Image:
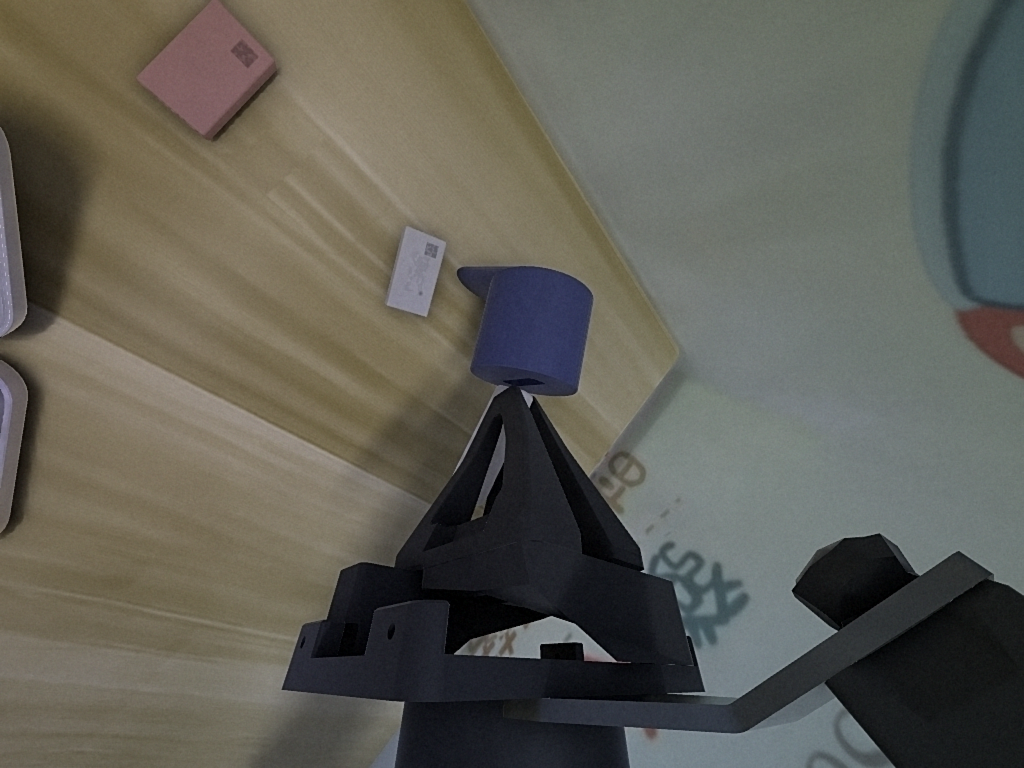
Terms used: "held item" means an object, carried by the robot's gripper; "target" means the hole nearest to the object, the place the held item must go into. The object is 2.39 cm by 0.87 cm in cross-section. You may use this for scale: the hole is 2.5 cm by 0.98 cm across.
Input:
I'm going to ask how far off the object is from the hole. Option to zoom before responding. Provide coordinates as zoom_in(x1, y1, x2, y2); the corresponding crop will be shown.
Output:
zoom_in(470, 330, 570, 430)
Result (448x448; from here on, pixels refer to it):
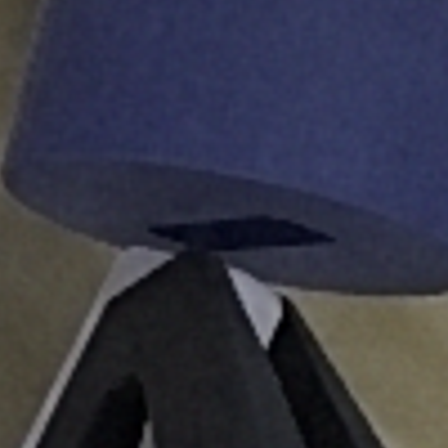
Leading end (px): (204, 267)
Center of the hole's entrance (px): (237, 235)
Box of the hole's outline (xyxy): [137, 214, 347, 252]
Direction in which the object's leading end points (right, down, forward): [0.43, -0.89, 0.15]
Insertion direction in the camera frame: [0.21, -0.96, 0.19]
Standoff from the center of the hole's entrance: 4.8 mm
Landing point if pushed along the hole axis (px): (214, 222)
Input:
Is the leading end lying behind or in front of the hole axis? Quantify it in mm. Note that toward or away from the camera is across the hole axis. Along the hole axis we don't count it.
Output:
Hard to tell from this view: somewhere between 10.0 mm in front and 0.0 mm. A closer look or another angle would help.
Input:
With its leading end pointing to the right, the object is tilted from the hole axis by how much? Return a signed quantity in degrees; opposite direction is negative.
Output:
14
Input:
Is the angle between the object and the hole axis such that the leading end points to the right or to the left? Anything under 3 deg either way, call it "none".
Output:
Right
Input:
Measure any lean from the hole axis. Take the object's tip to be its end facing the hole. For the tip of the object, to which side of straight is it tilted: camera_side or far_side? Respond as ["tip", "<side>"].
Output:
["tip", "camera_side"]
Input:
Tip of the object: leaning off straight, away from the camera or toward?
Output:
Toward
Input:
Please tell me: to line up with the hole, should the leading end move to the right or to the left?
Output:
Right
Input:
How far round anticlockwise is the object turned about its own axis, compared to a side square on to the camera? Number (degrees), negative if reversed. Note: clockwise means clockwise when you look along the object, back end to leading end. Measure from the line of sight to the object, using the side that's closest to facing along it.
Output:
-32
